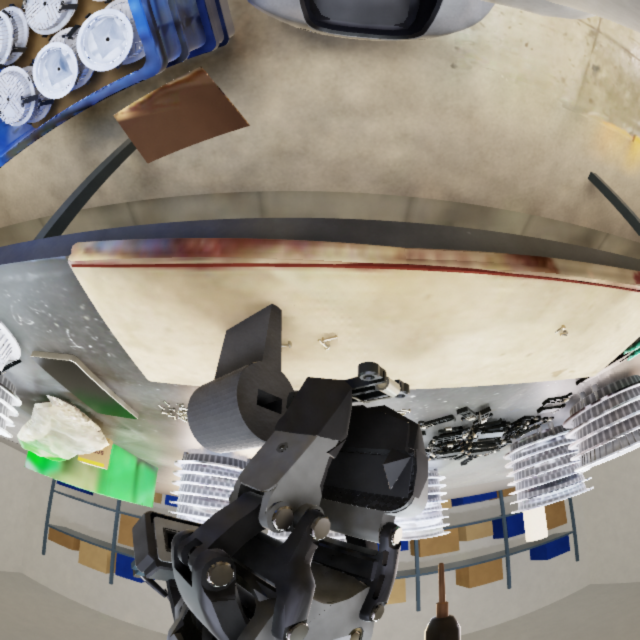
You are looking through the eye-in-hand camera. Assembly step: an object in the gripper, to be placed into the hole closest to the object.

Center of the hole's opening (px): (269, 401)
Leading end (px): (298, 405)
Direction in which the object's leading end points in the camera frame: [-0.77, 0.30, 0.57]
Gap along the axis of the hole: 18.7 mm
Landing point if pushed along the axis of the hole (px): (269, 413)
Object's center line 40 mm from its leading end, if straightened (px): (375, 380)

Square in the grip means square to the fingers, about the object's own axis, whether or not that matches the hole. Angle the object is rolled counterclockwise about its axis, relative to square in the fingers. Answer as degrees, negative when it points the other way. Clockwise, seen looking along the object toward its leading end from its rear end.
6.8

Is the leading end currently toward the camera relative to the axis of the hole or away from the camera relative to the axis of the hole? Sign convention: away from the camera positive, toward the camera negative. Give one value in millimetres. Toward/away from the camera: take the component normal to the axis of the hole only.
-2.8

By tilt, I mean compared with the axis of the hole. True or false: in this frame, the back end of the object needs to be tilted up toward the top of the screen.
True

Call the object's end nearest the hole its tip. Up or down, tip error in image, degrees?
Up 4.8°

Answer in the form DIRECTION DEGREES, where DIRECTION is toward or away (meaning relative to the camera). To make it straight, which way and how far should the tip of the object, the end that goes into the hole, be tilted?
toward 3.6

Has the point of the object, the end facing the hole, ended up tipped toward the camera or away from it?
Away from it

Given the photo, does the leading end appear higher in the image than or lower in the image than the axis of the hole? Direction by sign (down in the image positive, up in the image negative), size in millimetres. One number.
5.4

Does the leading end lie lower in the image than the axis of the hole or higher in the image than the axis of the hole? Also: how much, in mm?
Lower, 5.4 mm
